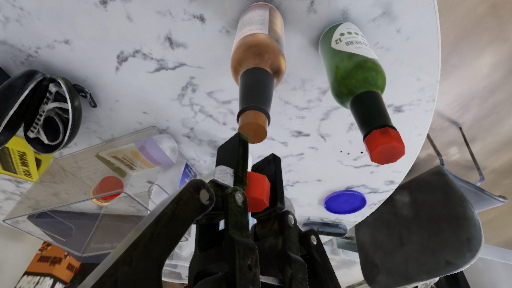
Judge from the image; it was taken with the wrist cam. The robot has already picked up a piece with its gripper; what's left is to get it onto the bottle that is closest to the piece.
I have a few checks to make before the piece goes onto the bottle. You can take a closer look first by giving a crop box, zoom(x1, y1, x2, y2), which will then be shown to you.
zoom(150, 80, 300, 230)
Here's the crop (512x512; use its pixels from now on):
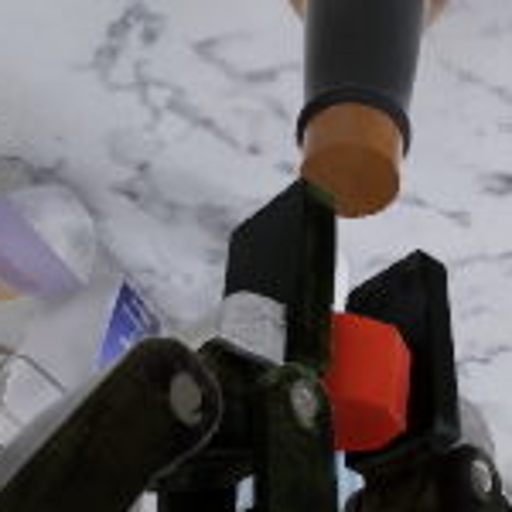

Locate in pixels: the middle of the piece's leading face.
x=338, y=347

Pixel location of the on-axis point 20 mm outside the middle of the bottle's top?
x=343, y=257

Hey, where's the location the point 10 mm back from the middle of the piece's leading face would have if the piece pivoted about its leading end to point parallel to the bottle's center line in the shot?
x=333, y=398

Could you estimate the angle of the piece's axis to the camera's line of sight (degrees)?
62

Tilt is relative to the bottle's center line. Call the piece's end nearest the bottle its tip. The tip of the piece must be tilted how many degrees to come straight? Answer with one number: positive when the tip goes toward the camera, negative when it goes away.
-8°

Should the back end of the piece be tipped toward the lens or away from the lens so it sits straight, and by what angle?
Toward the lens, 8°

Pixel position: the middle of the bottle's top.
x=349, y=182

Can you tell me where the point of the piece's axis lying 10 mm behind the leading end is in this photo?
x=334, y=402

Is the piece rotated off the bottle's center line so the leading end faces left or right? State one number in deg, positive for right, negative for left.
-1

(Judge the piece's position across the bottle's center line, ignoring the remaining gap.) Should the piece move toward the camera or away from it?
toward

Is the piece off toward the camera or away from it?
away

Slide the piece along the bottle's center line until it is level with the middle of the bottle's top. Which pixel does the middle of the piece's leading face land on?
x=349, y=197

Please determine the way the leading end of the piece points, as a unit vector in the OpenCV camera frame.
[0.04, -0.80, 0.60]

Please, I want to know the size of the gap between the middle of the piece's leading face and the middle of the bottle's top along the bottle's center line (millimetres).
37

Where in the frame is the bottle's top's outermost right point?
x=401, y=186
